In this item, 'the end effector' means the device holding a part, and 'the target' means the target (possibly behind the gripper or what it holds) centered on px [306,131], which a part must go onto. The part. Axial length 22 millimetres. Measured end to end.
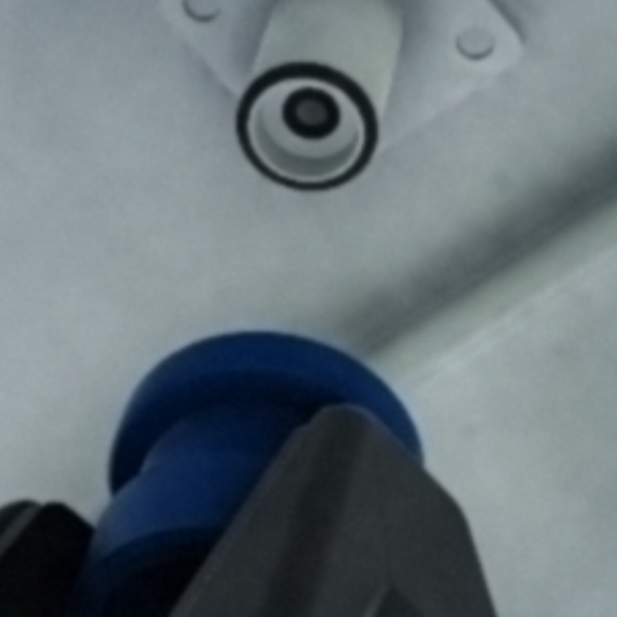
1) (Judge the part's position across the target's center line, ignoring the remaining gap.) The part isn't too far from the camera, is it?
No, it isn't.
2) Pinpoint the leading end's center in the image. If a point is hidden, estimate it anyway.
[271, 457]
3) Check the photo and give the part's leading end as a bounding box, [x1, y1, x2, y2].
[119, 325, 426, 581]
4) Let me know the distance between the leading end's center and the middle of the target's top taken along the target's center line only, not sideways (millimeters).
35.0
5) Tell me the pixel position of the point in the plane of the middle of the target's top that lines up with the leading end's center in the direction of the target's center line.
[359, 121]
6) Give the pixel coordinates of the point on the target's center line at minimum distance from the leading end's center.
[205, 466]
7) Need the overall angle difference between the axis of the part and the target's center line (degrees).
0.6
